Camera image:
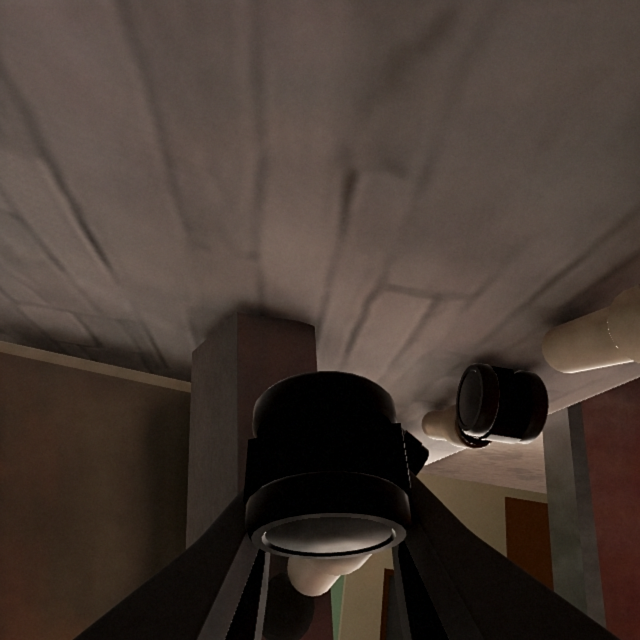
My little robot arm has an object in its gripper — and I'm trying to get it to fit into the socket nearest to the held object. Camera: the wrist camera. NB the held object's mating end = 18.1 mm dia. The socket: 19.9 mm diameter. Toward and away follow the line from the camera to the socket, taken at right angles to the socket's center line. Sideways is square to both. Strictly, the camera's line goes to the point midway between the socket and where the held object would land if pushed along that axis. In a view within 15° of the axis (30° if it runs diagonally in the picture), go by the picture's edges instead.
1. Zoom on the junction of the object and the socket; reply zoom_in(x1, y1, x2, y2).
zoom_in(130, 260, 510, 640)
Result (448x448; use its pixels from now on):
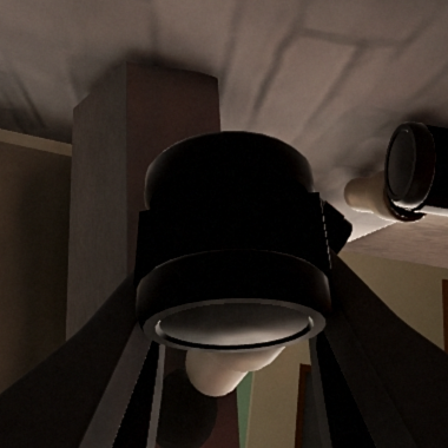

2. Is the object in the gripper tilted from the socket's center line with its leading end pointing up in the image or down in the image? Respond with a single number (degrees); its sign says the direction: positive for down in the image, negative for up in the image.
12

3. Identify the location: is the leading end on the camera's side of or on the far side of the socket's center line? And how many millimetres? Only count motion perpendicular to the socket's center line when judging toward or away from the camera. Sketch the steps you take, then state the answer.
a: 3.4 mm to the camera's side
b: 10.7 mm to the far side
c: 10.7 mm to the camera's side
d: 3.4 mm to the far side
Leading end at (214, 363), socket at (184, 410)
Gap along the axis ≈ 4.0 mm
Pushed straight in, it lands at (207, 362)
Its miss has a component of 11.0 px away from the camera
Scale that way ≈ 3.27 px/mm
Offset = 11.0 / 3.27 = 3.4 mm
Final answer: d

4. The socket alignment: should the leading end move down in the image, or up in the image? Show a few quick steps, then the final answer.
Leading end at (214, 363), socket at (184, 410)
Gap along the axis ≈ 4.0 mm
Pushed straight in, it lands at (207, 362)
Its miss has a component of 52.4 px up in the image
Scale that way ≈ 4.27 px/mm
Offset = 52.4 / 4.27 = 12.3 mm
Final answer: Down

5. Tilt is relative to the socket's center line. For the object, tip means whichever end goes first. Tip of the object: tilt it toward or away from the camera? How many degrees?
Toward, 25°

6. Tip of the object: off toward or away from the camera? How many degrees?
Away, 25°
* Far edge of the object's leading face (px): (243, 368)
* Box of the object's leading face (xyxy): [185, 332, 243, 396]
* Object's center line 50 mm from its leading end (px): (252, 301)
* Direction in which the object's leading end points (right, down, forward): [-0.17, 0.64, 0.75]
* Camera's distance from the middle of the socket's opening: 17.1 cm
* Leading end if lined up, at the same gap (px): (191, 412)
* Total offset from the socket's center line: 12.7 mm
